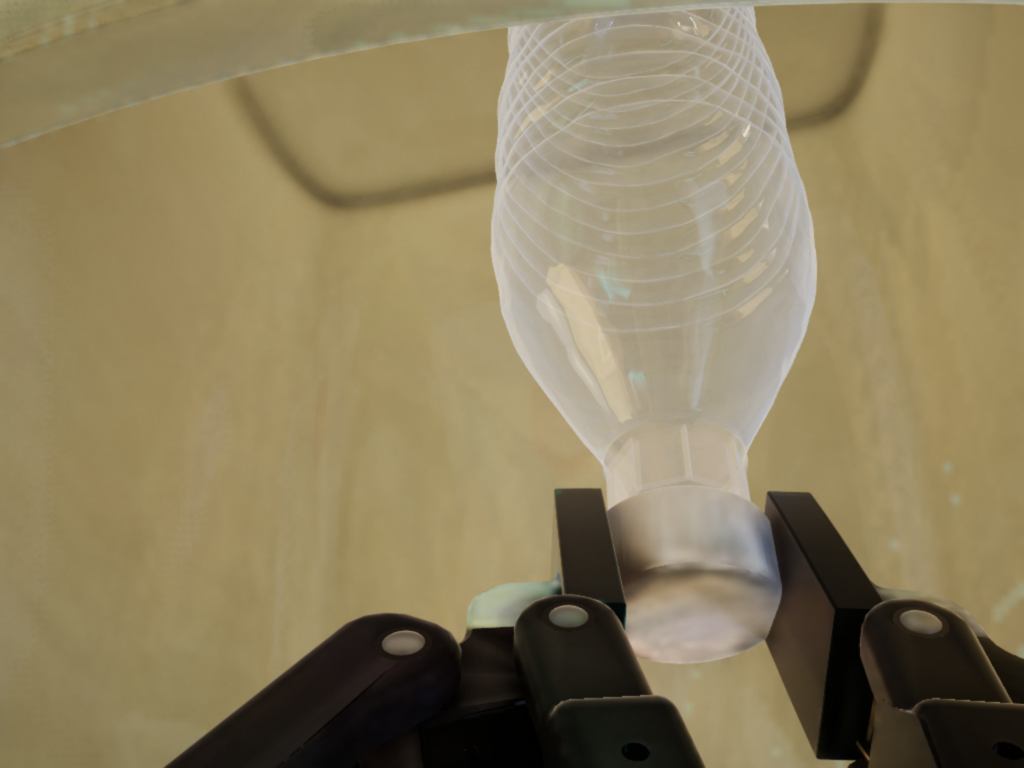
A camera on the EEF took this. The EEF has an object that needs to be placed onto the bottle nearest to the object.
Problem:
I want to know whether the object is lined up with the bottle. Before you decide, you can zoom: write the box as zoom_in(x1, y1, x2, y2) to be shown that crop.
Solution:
zoom_in(550, 400, 820, 670)
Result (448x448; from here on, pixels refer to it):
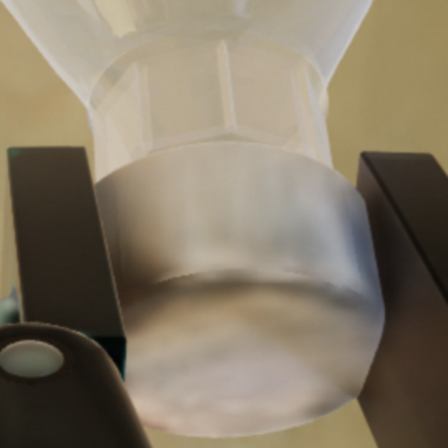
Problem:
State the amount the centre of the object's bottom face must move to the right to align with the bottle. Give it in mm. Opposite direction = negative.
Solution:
0.5
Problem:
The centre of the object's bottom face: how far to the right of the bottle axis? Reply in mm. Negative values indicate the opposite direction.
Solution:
-0.5
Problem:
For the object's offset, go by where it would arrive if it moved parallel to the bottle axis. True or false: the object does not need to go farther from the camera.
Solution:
False
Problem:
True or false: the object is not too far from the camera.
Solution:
True
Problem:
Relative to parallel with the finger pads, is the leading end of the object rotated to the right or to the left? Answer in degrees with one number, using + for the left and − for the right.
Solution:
-0.2
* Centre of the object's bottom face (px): (214, 229)
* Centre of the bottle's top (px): (216, 198)
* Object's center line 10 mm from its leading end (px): (225, 322)
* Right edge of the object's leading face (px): (371, 215)
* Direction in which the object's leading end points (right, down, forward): [0.01, -0.73, 0.69]
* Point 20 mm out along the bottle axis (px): (235, 380)
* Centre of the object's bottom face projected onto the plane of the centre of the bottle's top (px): (209, 171)
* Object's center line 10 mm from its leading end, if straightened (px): (224, 322)
